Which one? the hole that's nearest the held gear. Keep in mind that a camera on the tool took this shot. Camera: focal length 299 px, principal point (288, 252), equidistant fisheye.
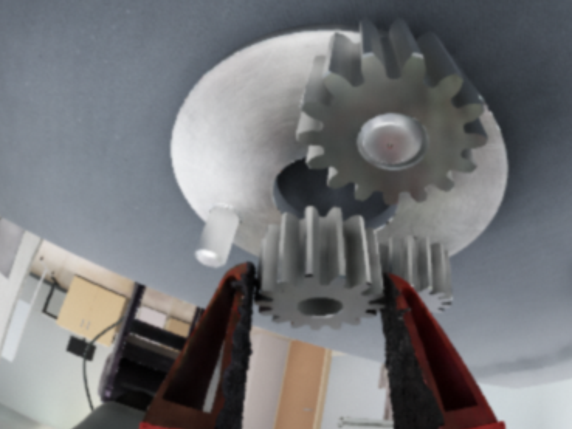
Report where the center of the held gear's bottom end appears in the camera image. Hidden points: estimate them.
(319, 245)

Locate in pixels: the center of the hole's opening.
(334, 202)

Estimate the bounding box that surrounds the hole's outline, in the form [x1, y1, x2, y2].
[273, 155, 398, 237]

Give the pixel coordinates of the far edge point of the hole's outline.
(329, 236)

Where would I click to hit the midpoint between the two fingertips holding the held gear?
(318, 283)

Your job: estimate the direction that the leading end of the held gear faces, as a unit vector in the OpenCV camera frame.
[0.05, -0.82, 0.57]

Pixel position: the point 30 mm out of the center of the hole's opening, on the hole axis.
(326, 268)

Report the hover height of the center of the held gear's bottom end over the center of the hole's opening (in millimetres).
21

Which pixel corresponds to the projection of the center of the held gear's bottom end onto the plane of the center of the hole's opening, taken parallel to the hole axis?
(325, 202)

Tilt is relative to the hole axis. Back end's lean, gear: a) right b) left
a

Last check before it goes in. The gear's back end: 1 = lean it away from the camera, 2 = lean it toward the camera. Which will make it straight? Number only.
1

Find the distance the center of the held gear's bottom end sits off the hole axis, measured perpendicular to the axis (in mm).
4
